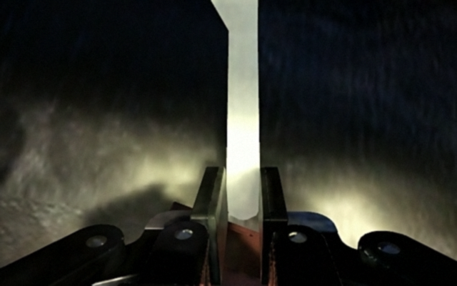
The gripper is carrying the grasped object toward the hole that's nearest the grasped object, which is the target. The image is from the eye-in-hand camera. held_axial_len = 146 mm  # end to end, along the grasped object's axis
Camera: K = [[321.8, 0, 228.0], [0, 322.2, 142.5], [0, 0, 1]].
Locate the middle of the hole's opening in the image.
(237, 230)
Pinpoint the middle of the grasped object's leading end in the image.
(243, 218)
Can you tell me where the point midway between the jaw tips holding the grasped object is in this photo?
(242, 191)
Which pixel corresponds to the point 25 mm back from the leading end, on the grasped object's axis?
(242, 158)
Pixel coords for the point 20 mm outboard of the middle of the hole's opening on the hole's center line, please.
(257, 186)
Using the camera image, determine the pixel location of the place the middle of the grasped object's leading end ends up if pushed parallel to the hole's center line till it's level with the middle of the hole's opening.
(238, 231)
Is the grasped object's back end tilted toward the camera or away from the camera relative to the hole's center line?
Toward
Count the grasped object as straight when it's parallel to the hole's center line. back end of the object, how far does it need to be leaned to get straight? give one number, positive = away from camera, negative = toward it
+8°
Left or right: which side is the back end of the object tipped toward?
Left
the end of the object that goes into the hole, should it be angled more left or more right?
left
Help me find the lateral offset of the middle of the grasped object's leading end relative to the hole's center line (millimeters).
0.5
